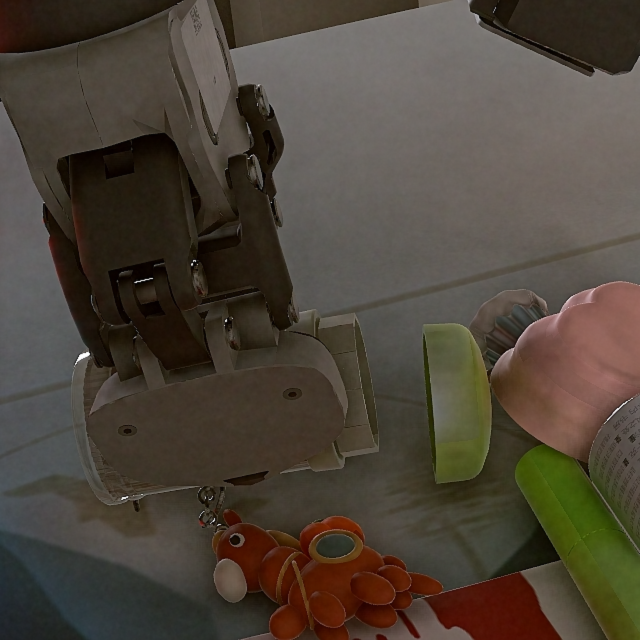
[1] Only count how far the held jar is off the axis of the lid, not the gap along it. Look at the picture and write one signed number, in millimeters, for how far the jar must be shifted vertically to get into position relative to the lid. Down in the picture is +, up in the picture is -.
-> +7.1 mm
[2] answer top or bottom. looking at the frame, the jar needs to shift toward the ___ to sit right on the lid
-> bottom
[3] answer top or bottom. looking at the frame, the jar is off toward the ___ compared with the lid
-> top
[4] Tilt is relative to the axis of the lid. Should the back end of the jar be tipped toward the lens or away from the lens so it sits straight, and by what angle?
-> Toward the lens, 4°
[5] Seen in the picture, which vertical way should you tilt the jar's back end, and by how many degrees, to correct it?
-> Up, 5°
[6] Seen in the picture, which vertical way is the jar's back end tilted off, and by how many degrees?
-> Down, 5°
